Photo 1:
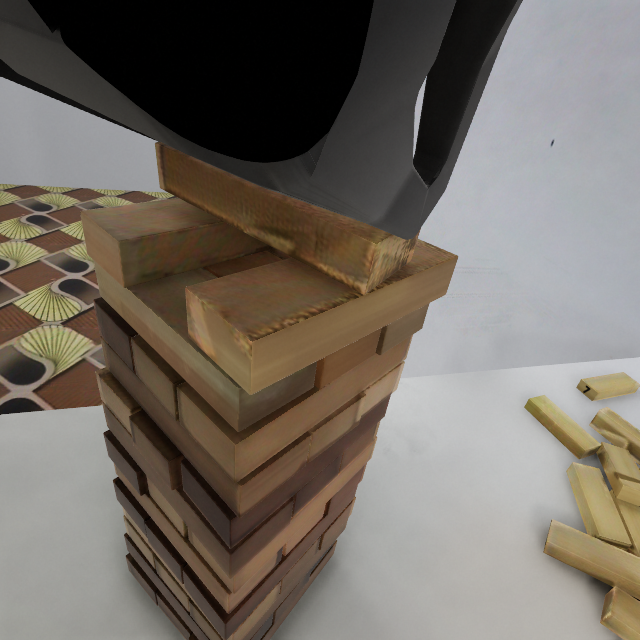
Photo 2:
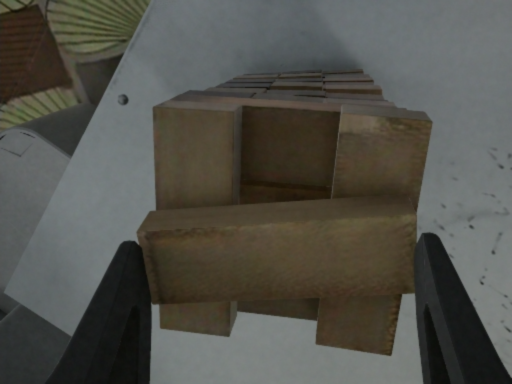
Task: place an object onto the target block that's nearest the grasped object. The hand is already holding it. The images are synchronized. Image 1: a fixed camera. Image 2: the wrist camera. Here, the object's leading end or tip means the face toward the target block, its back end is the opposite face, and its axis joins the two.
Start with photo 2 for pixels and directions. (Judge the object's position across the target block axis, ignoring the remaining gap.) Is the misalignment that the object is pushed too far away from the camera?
No
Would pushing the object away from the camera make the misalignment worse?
No
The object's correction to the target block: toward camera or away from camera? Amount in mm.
Away from camera, 1.5 mm.
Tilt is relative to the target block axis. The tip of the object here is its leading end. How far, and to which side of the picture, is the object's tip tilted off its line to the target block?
4.2° to the left
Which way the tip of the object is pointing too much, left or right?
It points too much to the left.
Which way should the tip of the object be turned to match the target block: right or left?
Right
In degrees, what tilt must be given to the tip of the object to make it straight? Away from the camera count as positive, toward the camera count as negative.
+2.5°
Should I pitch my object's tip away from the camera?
Yes.
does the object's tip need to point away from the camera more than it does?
yes
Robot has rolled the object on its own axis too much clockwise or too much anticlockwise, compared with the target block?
anticlockwise
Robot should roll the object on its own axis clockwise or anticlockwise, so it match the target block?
clockwise
